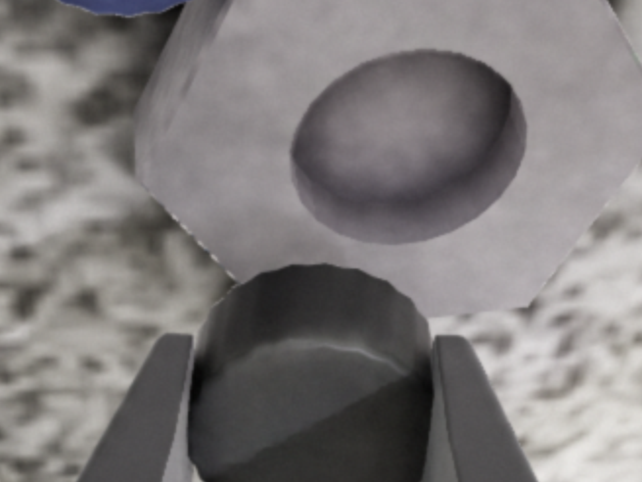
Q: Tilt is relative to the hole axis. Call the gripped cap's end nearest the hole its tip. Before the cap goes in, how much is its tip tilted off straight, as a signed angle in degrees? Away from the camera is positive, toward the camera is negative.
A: +7.2°
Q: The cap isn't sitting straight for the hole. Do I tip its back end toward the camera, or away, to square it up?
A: Away
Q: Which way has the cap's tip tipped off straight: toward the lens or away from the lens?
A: Away from the lens, by 7.2°.
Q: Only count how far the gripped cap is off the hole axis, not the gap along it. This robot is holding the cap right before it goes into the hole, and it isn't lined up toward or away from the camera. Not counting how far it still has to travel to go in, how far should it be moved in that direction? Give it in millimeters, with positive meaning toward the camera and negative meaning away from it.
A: +5.5 mm
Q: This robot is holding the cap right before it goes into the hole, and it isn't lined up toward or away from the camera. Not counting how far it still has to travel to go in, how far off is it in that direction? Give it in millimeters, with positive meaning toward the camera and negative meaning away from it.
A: -5.5 mm
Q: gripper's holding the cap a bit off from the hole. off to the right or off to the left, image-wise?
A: to the left
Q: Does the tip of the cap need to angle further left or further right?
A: Further left
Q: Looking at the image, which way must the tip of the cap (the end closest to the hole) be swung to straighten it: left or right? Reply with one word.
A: left
